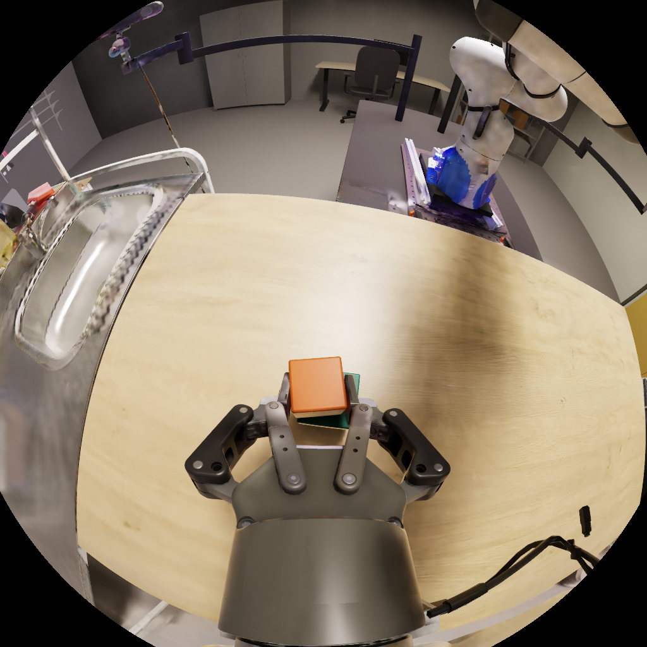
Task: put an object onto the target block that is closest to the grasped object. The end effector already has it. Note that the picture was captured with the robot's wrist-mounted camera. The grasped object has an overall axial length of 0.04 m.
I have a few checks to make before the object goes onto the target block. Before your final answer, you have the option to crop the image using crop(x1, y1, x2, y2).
crop(220, 310, 390, 480)
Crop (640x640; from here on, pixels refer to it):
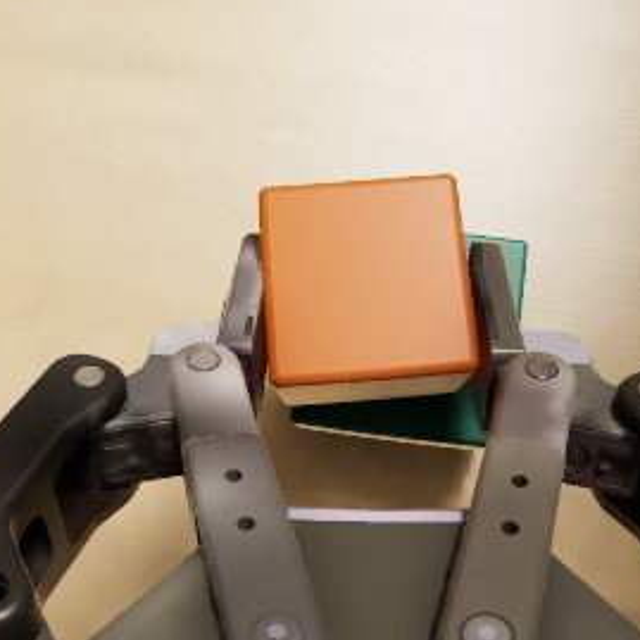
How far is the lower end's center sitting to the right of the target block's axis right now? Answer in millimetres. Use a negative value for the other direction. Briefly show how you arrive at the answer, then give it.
Lower end at (363, 316), target block at (412, 331)
Gap along the axis ≈ 3.9 mm
Pushed straight on, it lands at (363, 318)
Its miss has a component of 49.5 px to the left
Scale that way ≈ 4.33 px/mm
Offset = 49.5 / 4.33 = 11.4 mm
Answer: -11.4
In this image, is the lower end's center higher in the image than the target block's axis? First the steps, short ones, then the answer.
Lower end at (363, 316), target block at (412, 331)
Gap along the axis ≈ 3.9 mm
Pushed straight on, it lands at (363, 318)
Its miss has a component of 11.8 px toward the top of the picture
Scale that way ≈ 4.24 px/mm
Offset = 11.8 / 4.24 = 2.8 mm
Answer: yes
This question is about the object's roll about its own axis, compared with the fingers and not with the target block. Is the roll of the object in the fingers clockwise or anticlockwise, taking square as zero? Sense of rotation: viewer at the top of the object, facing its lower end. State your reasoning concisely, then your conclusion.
Across its lower end, its midline runs from (277, 322) to (449, 309)
Square in the fingers, that would run from (277, 313) to (449, 318)
So it's rolled about 6° anticlockwise
Answer: anticlockwise
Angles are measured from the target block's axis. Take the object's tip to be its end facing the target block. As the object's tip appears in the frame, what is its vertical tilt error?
Tip tilted down
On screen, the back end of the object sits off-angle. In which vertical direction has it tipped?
Up
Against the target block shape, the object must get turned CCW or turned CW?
CW
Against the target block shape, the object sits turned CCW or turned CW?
CCW
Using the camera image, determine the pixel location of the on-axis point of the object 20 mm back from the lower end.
(365, 298)
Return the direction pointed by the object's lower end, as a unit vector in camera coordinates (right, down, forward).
[-0.04, 0.46, 0.89]
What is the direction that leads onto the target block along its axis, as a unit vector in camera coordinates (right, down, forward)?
[-0.05, 0.41, 0.91]
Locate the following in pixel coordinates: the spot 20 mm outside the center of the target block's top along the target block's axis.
(419, 318)
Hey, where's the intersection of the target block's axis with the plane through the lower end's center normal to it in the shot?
(414, 328)
